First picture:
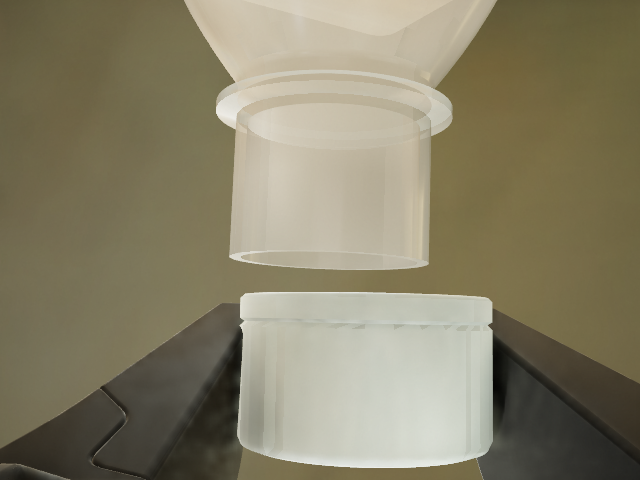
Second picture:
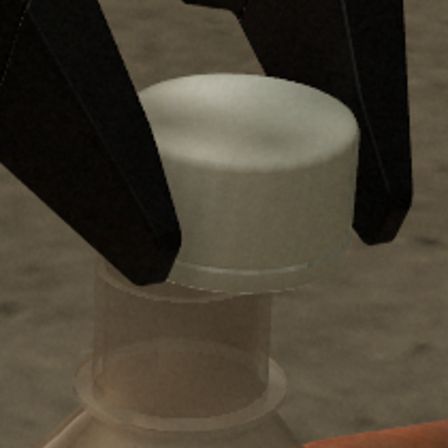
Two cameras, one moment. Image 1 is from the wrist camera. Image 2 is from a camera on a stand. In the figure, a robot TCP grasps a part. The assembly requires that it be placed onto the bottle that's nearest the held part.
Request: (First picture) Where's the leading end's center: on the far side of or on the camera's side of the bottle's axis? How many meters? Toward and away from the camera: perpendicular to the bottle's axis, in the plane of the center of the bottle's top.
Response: Far side, 0.0048 m

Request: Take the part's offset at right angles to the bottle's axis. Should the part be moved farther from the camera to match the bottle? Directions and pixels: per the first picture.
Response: No

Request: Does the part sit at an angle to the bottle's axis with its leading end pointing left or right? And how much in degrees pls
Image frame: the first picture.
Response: Left, 1 deg

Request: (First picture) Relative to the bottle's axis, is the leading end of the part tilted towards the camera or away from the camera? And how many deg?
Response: Towards, 1 deg

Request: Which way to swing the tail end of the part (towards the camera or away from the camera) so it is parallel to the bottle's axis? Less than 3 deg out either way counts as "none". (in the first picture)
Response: none
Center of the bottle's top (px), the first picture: x=328, y=261
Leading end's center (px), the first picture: x=365, y=296
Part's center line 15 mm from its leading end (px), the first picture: x=363, y=413
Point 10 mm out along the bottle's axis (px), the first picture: x=325, y=342
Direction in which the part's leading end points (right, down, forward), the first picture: [0.02, -0.99, 0.10]
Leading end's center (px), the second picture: x=232, y=242
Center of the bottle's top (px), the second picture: x=184, y=262
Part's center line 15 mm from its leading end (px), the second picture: x=239, y=142
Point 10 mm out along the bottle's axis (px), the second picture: x=185, y=196
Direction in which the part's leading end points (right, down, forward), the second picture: [-0.05, 0.92, 0.40]
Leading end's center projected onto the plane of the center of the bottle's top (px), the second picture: x=231, y=268
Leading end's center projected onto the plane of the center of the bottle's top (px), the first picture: x=366, y=266

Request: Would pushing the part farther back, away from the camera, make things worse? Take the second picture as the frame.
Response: No

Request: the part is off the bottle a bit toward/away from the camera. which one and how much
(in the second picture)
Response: toward, 1.4 mm
